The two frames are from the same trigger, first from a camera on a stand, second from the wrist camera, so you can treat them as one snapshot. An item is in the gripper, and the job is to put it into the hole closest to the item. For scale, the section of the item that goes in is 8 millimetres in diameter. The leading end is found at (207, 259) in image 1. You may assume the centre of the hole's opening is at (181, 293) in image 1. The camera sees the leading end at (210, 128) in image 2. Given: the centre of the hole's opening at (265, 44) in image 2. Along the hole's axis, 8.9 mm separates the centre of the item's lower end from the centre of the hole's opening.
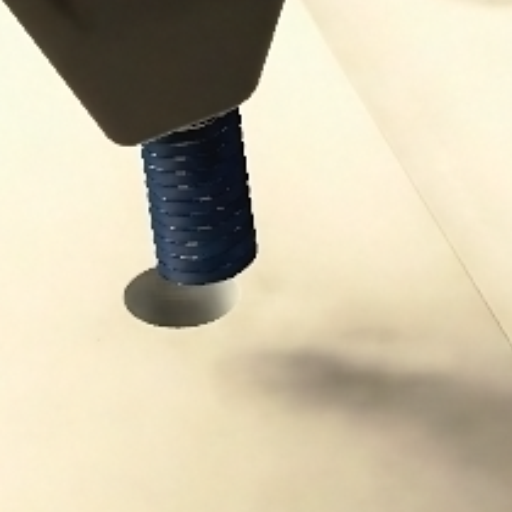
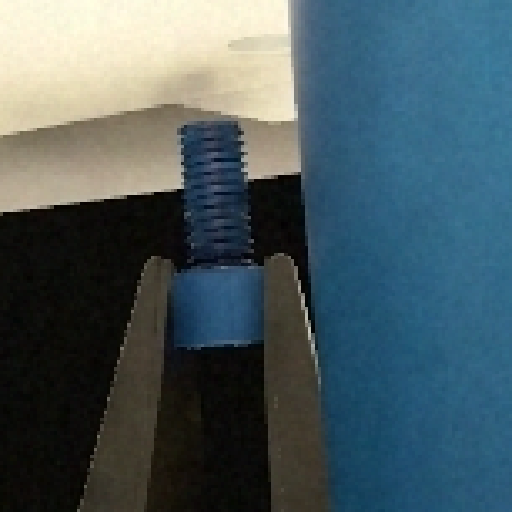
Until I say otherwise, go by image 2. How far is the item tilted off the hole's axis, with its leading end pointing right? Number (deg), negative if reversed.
-0.8
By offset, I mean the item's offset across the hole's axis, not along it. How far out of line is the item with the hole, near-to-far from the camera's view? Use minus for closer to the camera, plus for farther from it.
+4.6 mm
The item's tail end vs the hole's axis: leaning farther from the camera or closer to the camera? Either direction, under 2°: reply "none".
closer
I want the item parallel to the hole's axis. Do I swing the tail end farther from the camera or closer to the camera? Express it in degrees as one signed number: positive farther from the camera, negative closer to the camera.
3.8
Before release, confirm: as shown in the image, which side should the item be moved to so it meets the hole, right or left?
Right
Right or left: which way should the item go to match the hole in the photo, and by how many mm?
Right, 7.3 mm
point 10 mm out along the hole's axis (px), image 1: (174, 190)
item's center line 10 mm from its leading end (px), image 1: (193, 151)
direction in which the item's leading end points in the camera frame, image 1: [0.13, 0.83, 0.54]
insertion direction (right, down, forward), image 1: [0.07, 0.82, 0.57]
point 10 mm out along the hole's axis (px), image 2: (271, 127)
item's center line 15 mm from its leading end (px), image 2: (220, 253)
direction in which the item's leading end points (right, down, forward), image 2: [-0.07, -0.94, 0.32]
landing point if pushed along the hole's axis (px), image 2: (206, 57)
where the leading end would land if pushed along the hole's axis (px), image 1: (213, 351)
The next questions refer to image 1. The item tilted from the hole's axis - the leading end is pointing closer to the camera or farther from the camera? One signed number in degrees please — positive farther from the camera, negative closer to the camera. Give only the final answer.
-1.9
